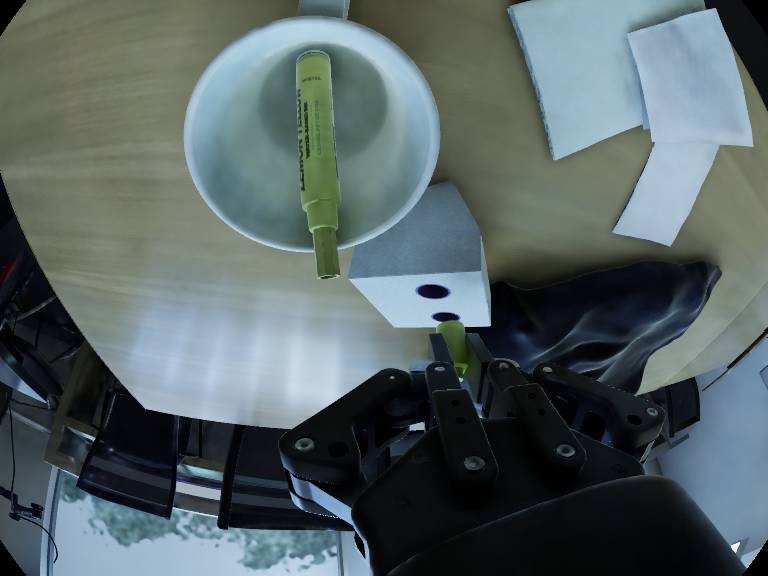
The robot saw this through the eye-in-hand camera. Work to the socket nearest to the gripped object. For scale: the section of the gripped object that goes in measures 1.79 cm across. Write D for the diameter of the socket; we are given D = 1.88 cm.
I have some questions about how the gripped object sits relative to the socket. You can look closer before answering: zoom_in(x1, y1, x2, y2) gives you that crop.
zoom_in(380, 250, 510, 380)
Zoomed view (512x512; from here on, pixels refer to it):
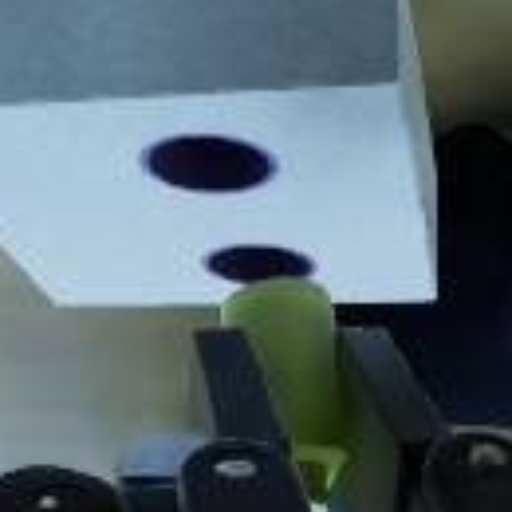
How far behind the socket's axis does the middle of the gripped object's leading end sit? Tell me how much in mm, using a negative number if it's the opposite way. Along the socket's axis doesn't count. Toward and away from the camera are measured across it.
-1.2
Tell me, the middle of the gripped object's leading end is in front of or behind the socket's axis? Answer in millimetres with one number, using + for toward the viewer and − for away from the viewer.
1.2
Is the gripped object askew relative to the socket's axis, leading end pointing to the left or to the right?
Left
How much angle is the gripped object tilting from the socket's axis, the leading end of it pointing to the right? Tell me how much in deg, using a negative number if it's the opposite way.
-7
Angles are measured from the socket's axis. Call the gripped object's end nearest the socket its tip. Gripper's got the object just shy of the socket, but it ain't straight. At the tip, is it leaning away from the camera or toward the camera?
Away
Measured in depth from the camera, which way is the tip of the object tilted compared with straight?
Away from the camera
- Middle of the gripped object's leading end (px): [276, 304]
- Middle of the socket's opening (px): [208, 165]
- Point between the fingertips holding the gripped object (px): [281, 395]
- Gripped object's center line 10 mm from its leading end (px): [282, 366]
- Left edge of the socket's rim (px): [147, 161]
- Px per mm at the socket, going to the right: 6.5
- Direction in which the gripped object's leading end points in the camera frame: [0.03, -0.80, 0.60]
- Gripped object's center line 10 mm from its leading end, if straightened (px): [272, 371]
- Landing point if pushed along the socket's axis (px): [284, 166]
